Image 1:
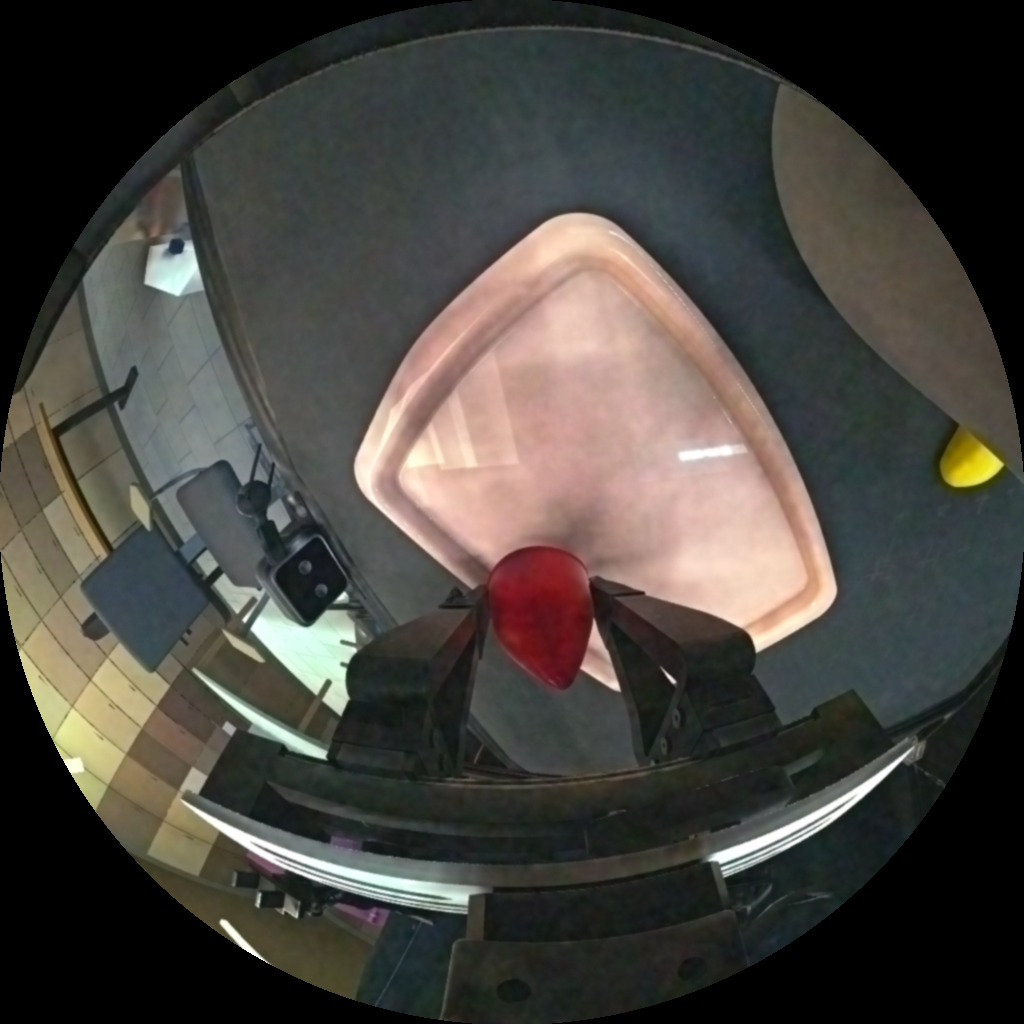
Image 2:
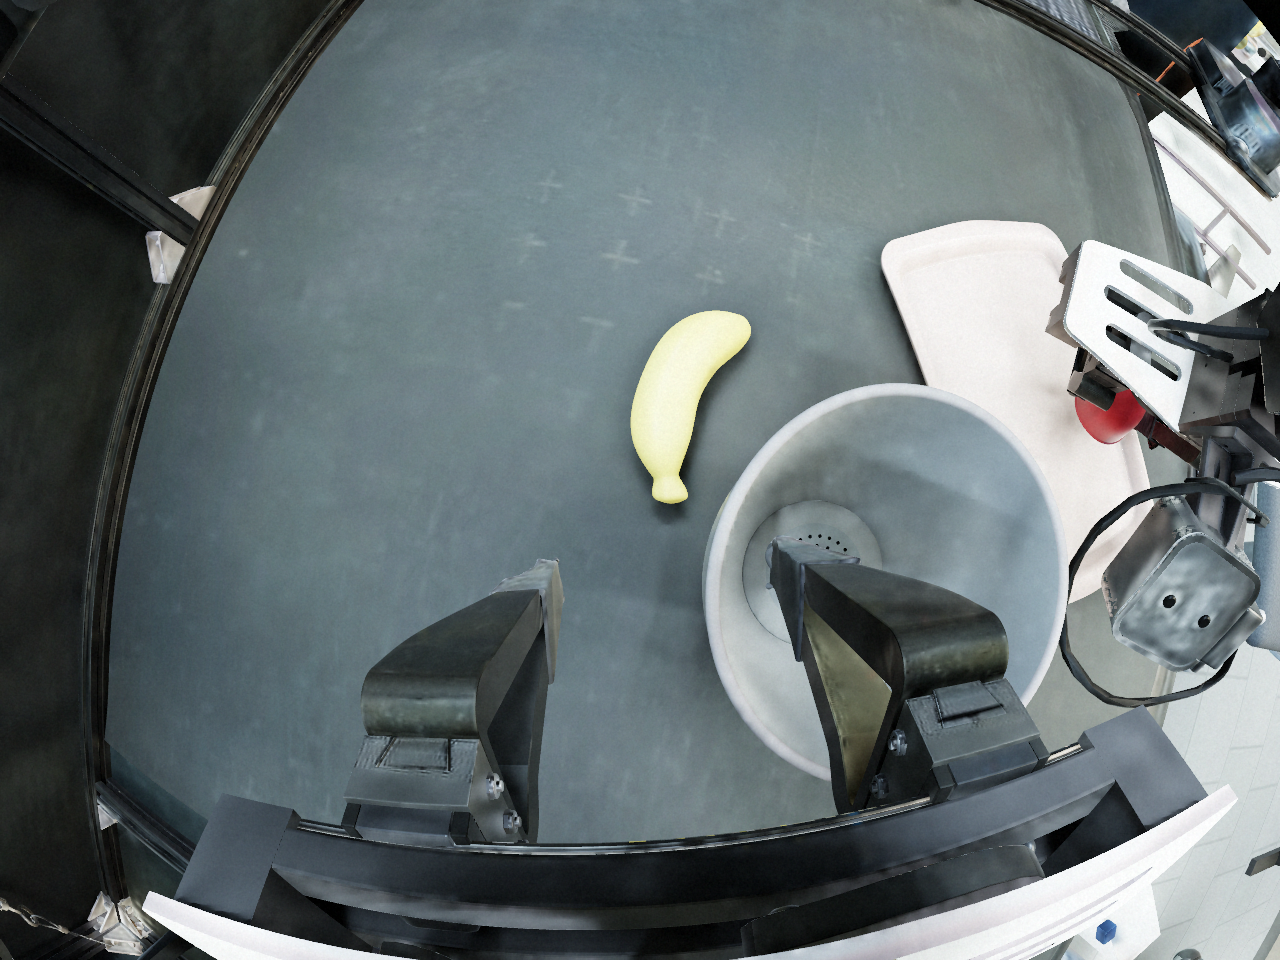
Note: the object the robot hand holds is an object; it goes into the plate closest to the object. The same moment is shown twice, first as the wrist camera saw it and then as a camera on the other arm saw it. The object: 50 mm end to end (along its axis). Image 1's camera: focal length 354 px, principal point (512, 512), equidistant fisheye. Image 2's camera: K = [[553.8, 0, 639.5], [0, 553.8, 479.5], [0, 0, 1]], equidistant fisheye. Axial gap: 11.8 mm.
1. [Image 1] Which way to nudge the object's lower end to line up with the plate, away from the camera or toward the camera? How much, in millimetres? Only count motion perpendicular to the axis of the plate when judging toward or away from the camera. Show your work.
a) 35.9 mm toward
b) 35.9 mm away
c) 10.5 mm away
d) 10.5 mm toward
Image 1: leading end at (539, 583), plate at (624, 554)
Image 2: leading end at (1101, 408), plate at (1046, 397)
Let g be the gap along the axis, d the offset away from image 1's camera, and s the offset to the right in image 1
s ≈ -33.6 mm
In image 1 it looks 10.9 mm out along the axis: 0.65 g + 0.75 d + 0.13 s = 10.9
In image 2 it looks 17.8 mm across the axis (down is positive): -0.67 d - 0.74 s = 17.8
Solving: g = 11.3 mm, d = 10.5 mm
Answer: d
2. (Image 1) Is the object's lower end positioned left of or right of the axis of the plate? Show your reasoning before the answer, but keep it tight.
Leading end at (539, 583), plate at (624, 554)
Gap along the axis ≈ 11.8 mm
Pushed straight in, it lands at (544, 564)
Its miss has a component of 78.9 px left
Scale that way ≈ 2.35 px/mm
Offset = 78.9 / 2.35 = 33.6 mm
Answer: left
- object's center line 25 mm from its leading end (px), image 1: (545, 631)
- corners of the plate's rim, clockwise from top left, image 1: (584, 217), (830, 602), (621, 694), (355, 485)
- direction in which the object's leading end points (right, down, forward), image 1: [-0.02, -0.55, 0.83]
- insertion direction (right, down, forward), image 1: [0.23, -0.56, 0.80]
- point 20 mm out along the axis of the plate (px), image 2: (1068, 388)
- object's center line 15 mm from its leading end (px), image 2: (1113, 399)
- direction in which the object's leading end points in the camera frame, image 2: [0.25, 0.23, 0.94]
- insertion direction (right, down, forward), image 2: [0.03, 0.12, 0.99]
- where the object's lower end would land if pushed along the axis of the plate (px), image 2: (1088, 413)
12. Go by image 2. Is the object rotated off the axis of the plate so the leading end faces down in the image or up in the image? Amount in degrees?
down, 10 degrees
